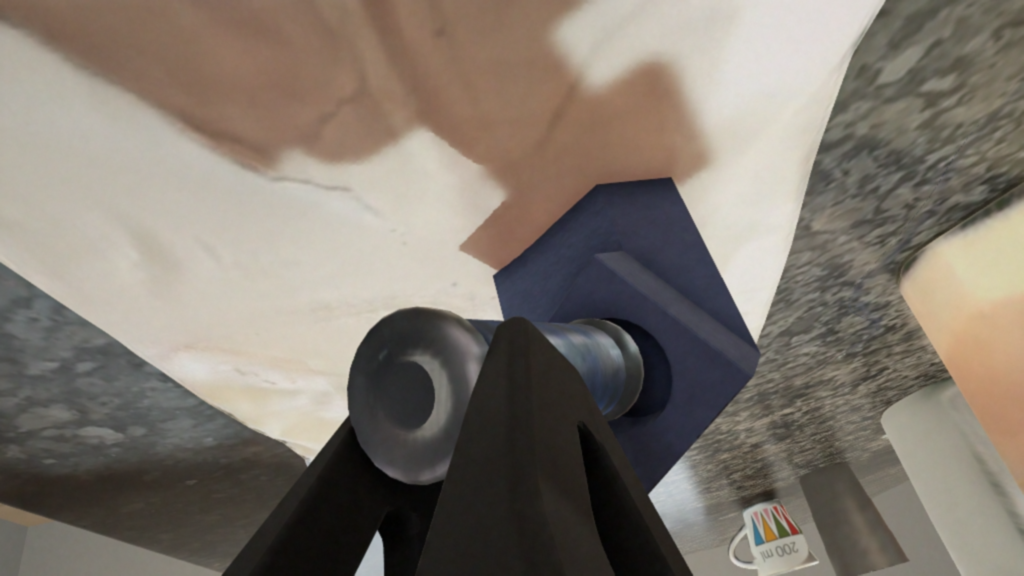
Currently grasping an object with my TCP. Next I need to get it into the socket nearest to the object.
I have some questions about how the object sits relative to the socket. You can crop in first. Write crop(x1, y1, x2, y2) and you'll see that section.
crop(360, 126, 810, 576)
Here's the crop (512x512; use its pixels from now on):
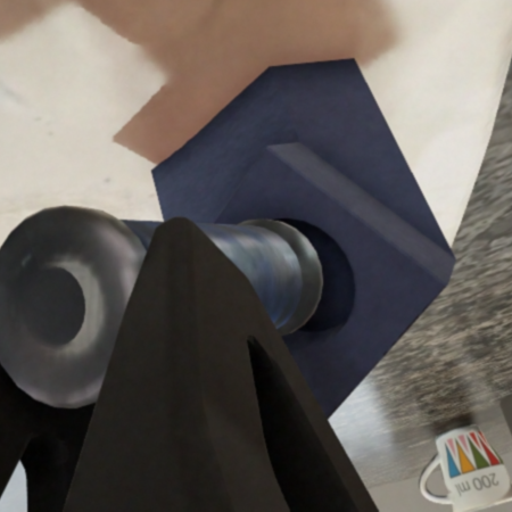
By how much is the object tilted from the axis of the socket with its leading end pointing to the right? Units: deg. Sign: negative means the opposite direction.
4
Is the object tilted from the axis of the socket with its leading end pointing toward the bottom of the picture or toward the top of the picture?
Down
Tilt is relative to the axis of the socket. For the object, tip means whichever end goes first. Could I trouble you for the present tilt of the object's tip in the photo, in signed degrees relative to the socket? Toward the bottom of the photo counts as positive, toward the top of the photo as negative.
+9°
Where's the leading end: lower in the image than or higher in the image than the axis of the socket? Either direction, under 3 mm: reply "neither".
neither
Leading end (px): (267, 277)
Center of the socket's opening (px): (287, 284)
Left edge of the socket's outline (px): (224, 277)
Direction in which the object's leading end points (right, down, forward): [0.49, 0.07, 0.87]
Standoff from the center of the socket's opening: 5 mm
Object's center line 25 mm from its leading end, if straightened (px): (213, 314)
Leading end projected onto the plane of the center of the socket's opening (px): (276, 272)
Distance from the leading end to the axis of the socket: 3 mm
